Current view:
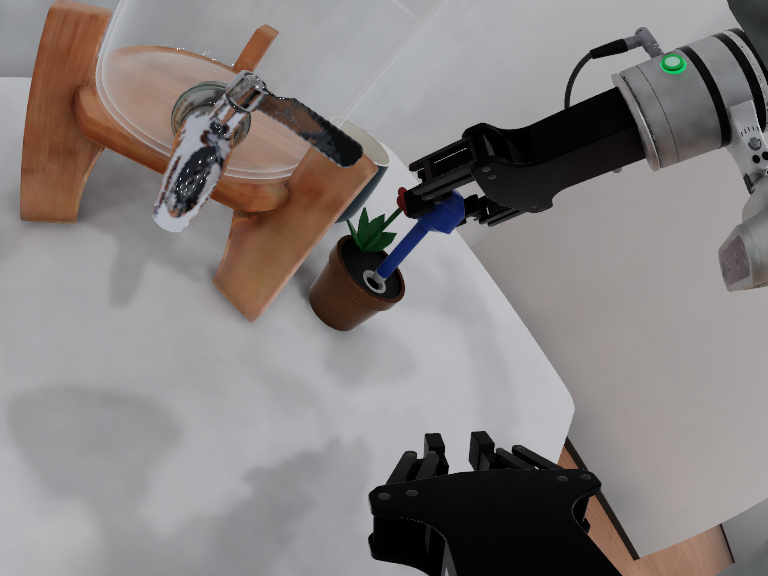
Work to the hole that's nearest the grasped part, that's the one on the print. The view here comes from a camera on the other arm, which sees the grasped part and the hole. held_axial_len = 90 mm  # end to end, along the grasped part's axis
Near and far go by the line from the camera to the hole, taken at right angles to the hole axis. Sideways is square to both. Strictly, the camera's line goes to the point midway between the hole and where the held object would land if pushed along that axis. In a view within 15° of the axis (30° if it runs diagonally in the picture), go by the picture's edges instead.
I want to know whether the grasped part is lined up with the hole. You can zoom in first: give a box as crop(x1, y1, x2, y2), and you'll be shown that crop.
crop(330, 230, 430, 330)
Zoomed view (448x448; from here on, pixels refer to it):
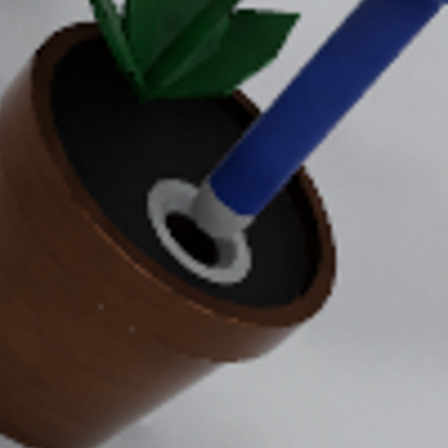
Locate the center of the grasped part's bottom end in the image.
[210, 221]
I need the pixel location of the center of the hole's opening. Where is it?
[199, 231]
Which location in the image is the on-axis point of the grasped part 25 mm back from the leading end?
[297, 121]
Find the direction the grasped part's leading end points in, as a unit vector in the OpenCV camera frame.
[-0.58, 0.64, 0.50]
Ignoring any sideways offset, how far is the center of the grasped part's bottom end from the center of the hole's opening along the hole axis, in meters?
0.003 m
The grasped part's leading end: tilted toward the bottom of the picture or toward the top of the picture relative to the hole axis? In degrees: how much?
4° down
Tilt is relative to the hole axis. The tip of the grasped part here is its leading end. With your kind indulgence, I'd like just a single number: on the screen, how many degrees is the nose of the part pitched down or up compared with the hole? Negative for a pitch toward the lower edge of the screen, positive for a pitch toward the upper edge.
-4°
